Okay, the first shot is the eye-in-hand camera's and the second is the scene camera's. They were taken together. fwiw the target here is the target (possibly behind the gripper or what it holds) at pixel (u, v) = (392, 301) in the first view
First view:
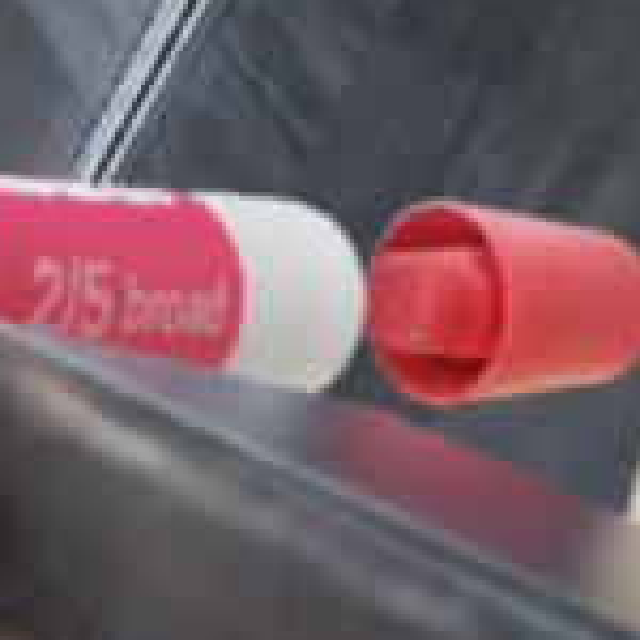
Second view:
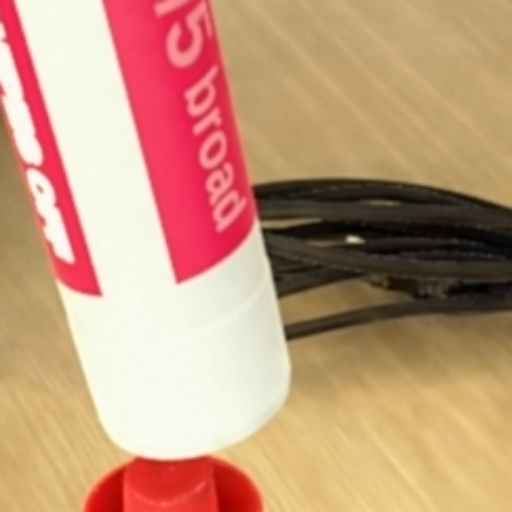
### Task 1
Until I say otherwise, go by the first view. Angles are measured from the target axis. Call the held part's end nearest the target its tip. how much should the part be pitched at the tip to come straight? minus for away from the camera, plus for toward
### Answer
+11°
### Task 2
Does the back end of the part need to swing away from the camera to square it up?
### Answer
Yes
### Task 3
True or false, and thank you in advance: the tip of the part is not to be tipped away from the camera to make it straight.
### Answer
True
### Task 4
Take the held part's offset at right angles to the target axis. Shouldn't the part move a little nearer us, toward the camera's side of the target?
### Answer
Yes
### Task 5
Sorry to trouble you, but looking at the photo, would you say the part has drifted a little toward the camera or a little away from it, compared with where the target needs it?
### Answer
away
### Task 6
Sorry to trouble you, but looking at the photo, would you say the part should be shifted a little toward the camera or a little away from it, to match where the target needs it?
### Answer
toward
